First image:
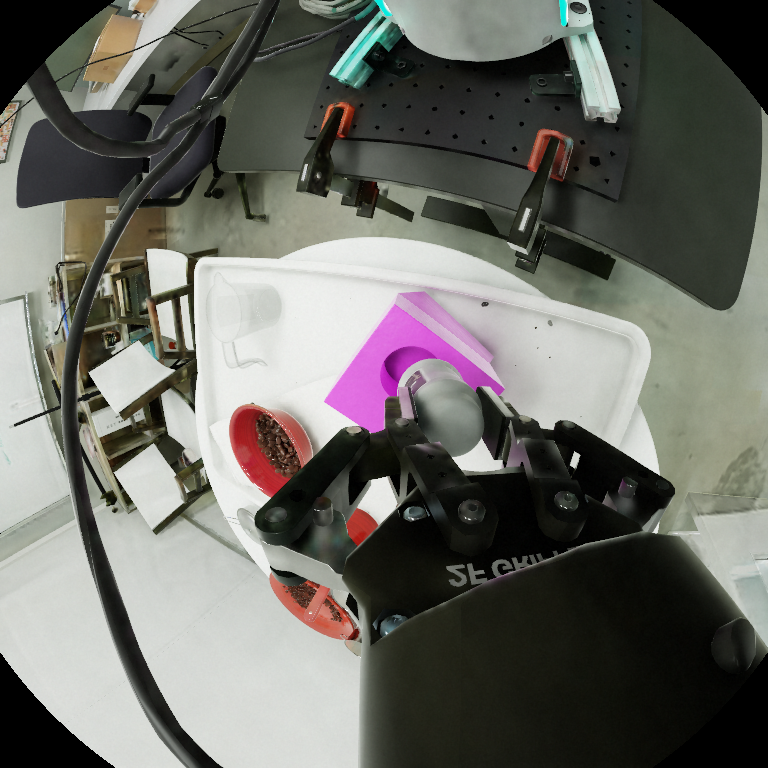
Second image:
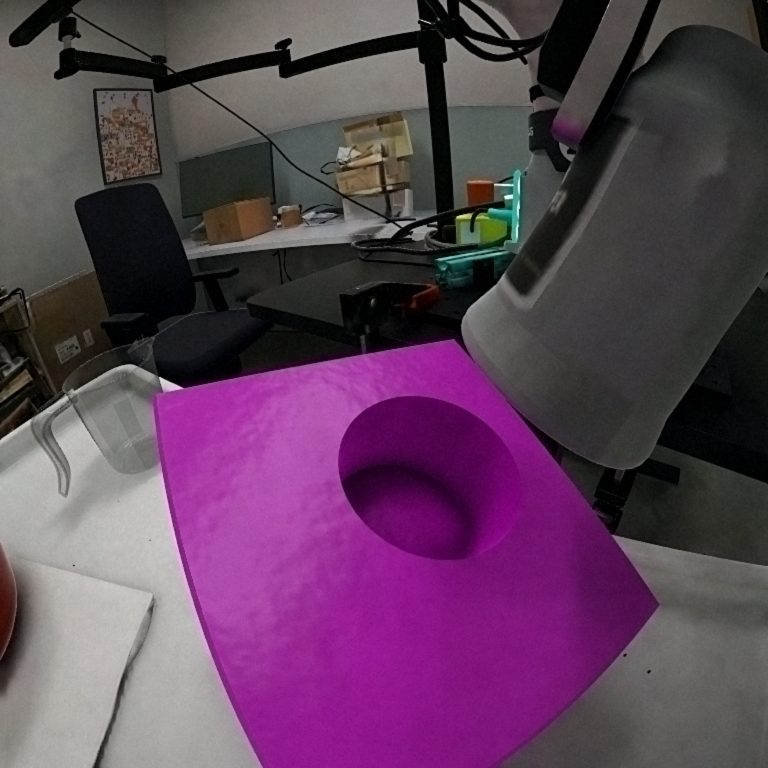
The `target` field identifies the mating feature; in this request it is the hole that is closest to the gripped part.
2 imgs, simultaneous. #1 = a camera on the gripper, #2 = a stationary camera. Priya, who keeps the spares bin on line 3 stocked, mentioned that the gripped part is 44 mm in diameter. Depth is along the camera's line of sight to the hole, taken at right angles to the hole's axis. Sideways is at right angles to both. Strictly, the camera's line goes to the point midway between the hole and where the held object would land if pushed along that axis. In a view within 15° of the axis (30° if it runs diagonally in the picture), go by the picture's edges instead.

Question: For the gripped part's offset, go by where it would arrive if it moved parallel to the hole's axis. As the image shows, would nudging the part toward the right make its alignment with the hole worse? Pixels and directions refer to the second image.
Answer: Yes
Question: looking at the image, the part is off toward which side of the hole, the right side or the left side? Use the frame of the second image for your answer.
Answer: the right side
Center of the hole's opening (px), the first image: [411, 376]
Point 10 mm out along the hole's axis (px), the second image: [450, 443]
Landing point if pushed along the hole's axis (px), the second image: [485, 480]
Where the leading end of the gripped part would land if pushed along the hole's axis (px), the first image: [428, 372]
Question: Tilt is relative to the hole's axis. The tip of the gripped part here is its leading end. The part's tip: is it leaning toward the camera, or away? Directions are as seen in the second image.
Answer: toward
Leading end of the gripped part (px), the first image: [431, 392]
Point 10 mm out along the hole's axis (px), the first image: [411, 381]
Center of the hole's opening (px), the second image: [435, 467]
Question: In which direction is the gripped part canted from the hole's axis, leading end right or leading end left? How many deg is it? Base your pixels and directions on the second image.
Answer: Left, 4 degrees
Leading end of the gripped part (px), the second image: [558, 383]
